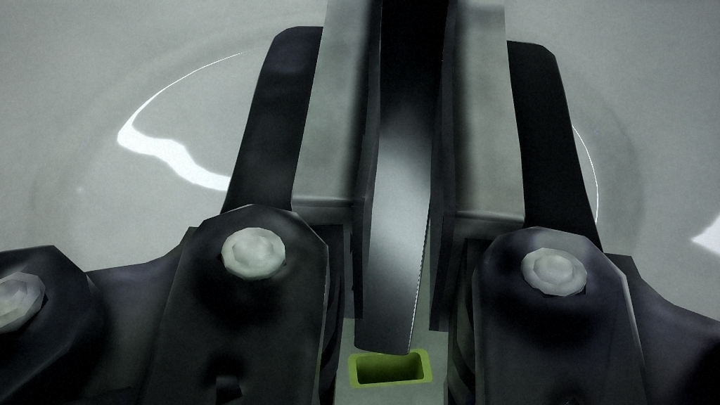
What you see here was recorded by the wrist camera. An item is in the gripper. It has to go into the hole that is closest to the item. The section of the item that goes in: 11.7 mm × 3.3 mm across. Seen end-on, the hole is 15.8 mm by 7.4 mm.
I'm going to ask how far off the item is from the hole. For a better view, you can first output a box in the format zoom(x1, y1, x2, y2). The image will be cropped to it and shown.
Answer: zoom(260, 155, 510, 405)
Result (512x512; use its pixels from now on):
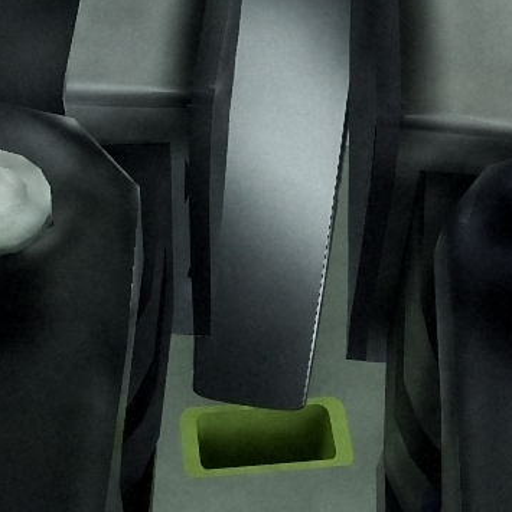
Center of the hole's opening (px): (265,436)
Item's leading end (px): (249,393)
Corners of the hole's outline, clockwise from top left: (195,413), (327,403), (337,458), (201,470)
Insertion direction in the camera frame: [-0.01, 0.71, 0.70]
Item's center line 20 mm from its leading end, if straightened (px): (257,268)
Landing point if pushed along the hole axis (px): (242,509)

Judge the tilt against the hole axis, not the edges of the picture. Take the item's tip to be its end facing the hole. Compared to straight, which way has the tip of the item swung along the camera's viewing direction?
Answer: Toward the camera

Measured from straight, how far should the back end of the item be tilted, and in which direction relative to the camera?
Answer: 4°, toward the camera

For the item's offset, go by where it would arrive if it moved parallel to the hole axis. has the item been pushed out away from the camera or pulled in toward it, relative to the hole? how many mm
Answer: pulled in toward the camera, 9 mm

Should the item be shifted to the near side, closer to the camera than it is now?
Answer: No

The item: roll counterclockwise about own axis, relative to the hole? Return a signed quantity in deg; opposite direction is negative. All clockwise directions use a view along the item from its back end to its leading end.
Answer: -14

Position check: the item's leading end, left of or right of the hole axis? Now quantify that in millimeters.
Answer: 2 mm left

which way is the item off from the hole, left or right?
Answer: left
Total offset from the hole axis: 10 mm
